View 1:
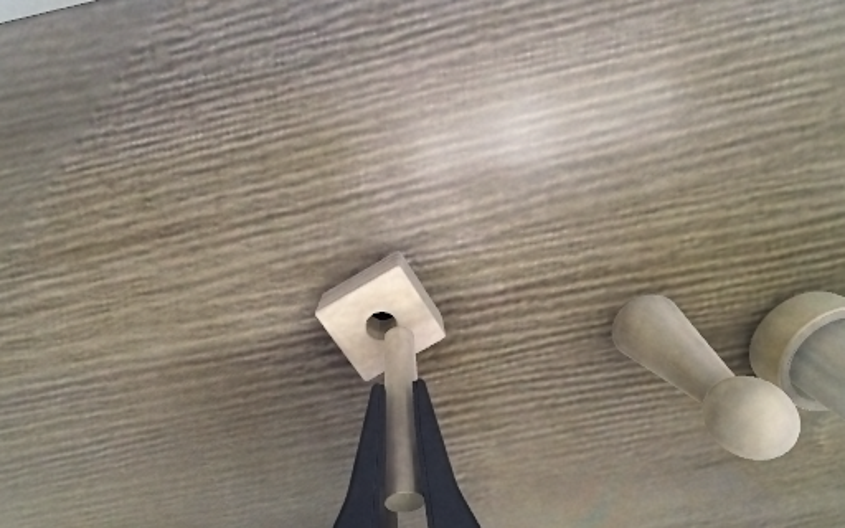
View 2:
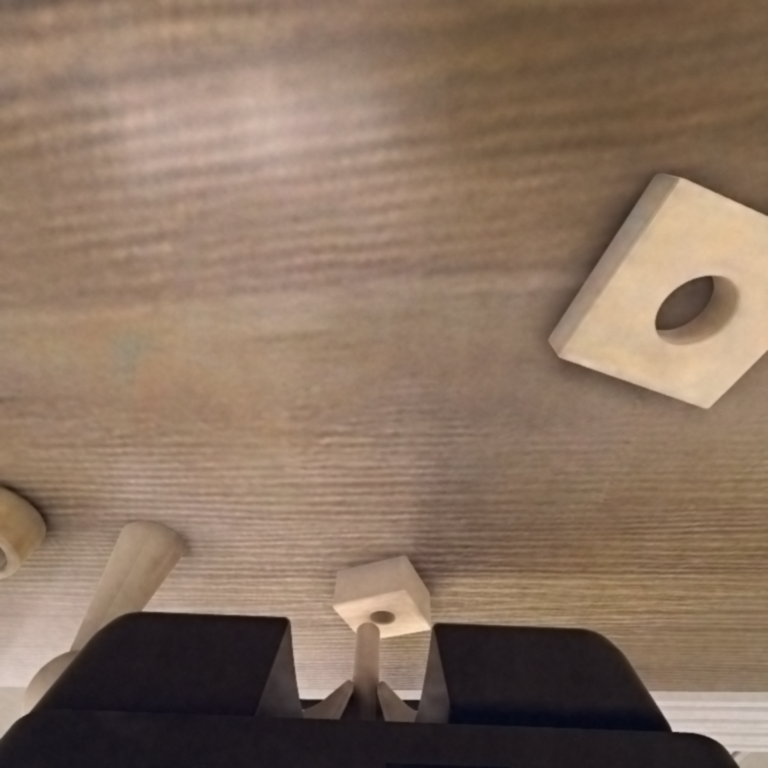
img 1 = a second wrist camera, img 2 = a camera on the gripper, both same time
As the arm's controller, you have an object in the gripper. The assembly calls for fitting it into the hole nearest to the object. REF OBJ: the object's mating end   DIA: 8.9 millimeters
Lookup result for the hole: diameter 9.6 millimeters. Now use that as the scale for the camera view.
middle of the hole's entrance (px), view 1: x=381, y=327
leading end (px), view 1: x=399, y=336
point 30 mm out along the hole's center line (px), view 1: x=378, y=382
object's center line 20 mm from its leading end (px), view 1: x=401, y=391
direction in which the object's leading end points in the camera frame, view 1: [-0.07, -0.60, 0.79]
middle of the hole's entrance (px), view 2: x=382, y=618
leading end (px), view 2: x=368, y=631
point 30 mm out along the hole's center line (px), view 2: x=379, y=712
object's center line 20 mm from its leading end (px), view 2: x=365, y=682
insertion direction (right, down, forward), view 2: [0.04, -0.55, 0.84]
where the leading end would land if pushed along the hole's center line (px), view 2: x=369, y=616
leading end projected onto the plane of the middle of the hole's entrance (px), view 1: x=399, y=327
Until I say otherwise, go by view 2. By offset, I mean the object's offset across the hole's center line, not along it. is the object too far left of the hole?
yes
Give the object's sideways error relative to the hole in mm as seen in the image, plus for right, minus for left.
-5 mm
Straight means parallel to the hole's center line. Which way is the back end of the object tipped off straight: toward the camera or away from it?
The back end is tipped toward the camera.
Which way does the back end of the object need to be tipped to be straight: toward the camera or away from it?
The back end needs to be tipped away from the camera.
